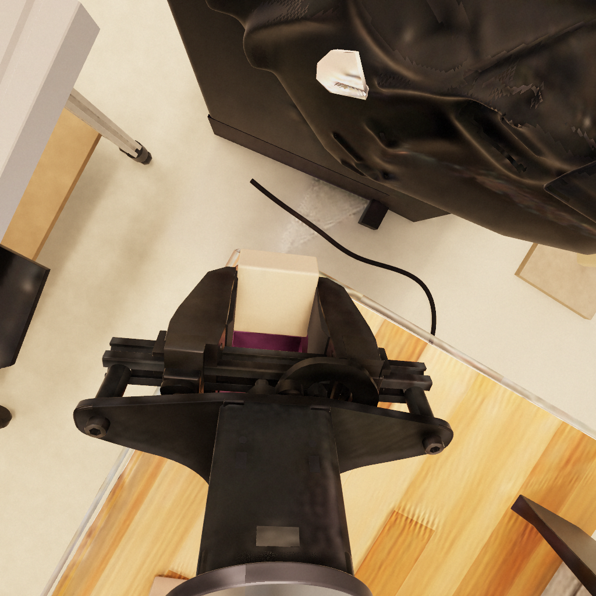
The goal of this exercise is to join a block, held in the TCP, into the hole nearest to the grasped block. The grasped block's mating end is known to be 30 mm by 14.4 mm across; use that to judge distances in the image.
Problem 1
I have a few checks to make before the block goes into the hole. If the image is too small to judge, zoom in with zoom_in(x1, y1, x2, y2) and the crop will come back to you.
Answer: zoom_in(190, 230, 370, 410)
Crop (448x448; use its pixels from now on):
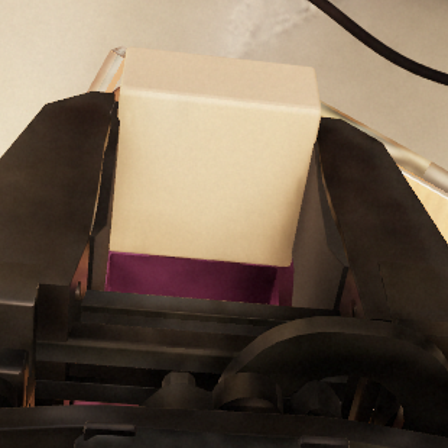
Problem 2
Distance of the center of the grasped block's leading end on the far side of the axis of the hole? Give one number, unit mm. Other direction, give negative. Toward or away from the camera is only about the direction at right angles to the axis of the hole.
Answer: 0
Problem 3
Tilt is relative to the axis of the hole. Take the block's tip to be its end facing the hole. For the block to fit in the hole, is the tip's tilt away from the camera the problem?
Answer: No
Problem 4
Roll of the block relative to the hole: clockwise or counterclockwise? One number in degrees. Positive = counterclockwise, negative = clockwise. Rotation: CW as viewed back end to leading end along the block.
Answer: 0
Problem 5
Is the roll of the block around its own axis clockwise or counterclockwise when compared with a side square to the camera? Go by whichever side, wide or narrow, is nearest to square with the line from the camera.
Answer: Counterclockwise
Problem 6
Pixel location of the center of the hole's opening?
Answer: (193, 291)
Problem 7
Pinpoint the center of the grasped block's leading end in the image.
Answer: (200, 234)
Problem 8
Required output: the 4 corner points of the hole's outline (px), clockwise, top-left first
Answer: (110, 253), (277, 267), (279, 331), (101, 317)
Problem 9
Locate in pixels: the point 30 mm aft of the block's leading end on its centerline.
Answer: (221, 80)
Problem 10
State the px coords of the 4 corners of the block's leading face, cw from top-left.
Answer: (114, 201), (285, 217), (290, 269), (107, 253)
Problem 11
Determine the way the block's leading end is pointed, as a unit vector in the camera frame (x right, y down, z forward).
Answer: [-0.15, 0.82, 0.55]
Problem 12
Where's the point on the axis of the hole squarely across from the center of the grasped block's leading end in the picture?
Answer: (201, 236)
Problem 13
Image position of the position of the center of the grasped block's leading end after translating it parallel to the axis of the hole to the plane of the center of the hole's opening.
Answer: (192, 289)
